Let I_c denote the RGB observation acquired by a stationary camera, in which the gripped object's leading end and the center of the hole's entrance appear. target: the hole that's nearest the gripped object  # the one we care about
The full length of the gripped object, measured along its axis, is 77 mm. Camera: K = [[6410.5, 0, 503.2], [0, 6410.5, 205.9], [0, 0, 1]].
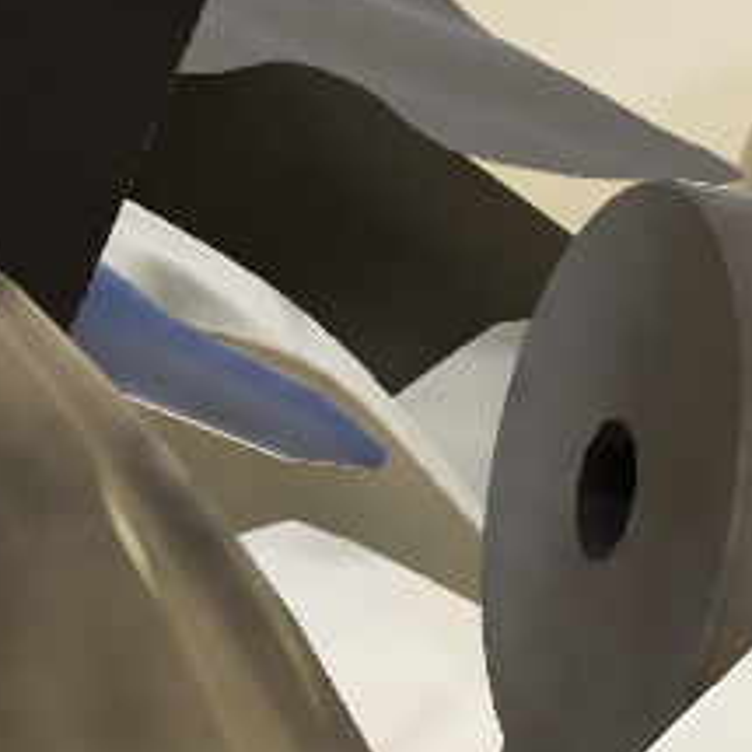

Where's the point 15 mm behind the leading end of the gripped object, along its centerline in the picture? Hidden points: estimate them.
(216, 386)
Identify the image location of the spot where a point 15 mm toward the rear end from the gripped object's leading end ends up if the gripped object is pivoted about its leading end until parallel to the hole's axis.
(194, 429)
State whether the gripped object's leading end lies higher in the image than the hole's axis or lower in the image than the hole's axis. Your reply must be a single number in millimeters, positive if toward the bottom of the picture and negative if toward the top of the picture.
0.4
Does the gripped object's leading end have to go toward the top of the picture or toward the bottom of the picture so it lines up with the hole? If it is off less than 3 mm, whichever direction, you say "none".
none
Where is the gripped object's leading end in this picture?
(379, 458)
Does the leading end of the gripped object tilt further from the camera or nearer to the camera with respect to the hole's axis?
further
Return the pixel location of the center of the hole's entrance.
(605, 489)
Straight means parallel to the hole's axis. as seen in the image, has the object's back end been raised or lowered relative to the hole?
it's been raised.
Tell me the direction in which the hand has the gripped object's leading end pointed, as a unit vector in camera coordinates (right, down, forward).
[0.80, 0.38, 0.46]
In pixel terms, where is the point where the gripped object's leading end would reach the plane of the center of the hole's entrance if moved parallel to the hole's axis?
(638, 499)
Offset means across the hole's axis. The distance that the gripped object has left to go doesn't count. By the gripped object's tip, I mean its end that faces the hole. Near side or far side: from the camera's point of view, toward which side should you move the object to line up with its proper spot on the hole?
Far side
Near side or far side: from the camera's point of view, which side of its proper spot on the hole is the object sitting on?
Near side
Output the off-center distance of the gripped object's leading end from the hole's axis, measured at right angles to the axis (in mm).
6.7 mm
